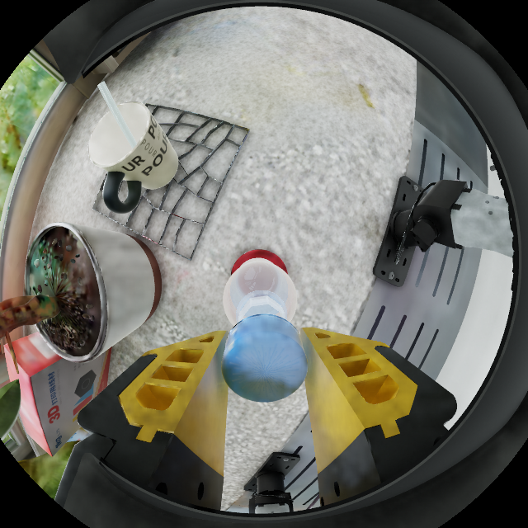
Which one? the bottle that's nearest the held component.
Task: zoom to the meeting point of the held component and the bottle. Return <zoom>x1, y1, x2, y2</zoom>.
<zoom>200, 250, 350, 400</zoom>
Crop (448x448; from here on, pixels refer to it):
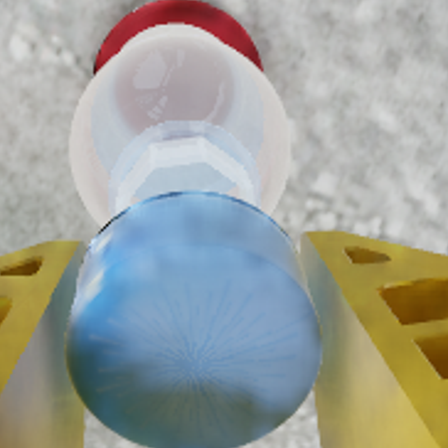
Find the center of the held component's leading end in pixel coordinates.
[191, 292]
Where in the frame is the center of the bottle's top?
[187, 224]
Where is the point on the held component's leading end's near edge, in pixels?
[182, 187]
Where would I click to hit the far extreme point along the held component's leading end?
[200, 382]
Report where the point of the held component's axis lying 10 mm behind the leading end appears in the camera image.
[192, 327]
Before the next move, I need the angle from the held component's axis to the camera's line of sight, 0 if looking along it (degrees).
28
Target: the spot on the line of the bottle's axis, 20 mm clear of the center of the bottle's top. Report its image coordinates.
[191, 266]
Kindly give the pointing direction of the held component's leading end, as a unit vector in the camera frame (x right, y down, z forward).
[-0.02, -0.10, 0.99]
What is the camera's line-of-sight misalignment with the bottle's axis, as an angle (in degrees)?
19
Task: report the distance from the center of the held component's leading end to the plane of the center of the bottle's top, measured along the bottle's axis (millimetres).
26
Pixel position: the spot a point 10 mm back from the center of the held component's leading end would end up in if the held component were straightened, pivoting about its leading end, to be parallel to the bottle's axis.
[194, 324]
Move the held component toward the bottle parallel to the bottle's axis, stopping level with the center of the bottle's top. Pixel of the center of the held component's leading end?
[186, 233]
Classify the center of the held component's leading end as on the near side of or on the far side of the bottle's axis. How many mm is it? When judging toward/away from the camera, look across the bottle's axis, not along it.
2 mm to the far side
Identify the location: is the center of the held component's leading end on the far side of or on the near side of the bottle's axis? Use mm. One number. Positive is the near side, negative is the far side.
-2
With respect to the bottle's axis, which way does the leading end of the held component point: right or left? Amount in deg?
1° right
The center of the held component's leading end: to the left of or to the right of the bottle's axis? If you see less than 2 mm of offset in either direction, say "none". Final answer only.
none
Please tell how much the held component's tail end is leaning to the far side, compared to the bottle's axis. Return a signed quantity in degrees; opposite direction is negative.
3
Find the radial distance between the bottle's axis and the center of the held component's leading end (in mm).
2
